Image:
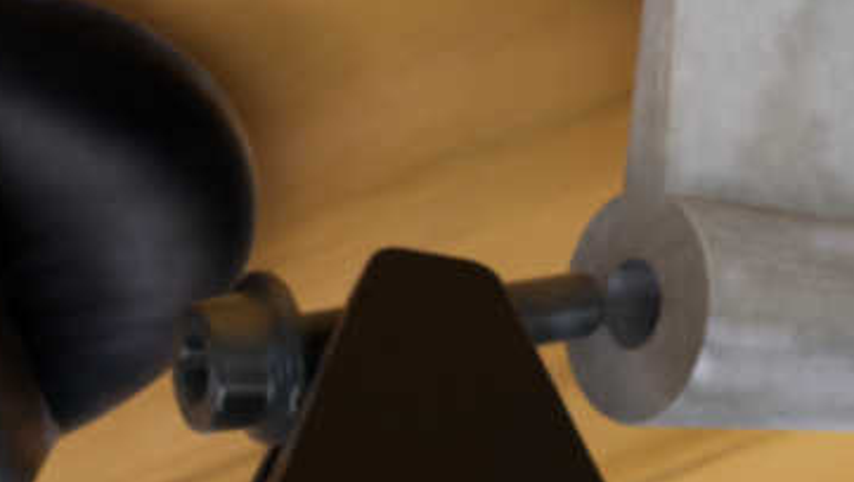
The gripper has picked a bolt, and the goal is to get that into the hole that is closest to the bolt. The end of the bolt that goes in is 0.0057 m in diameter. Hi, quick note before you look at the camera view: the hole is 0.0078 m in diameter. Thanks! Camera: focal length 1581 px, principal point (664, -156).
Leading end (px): (586, 303)
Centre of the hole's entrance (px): (632, 303)
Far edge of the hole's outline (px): (604, 301)
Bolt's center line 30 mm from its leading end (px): (273, 355)
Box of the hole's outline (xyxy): [603, 258, 661, 350]
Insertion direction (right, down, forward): [0.75, 0.24, 0.61]
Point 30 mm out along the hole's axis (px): (334, 278)
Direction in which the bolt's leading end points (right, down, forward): [0.78, 0.04, 0.62]
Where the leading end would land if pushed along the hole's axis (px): (604, 304)
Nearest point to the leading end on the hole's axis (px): (614, 302)
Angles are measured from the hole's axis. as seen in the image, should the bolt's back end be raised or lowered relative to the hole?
it should be raised.
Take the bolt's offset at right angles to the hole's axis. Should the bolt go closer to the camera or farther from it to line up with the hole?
Closer
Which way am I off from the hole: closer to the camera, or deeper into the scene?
Deeper into the scene.
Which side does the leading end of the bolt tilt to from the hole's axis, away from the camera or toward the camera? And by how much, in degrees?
Toward, 3 degrees
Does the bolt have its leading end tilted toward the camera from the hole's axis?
Yes
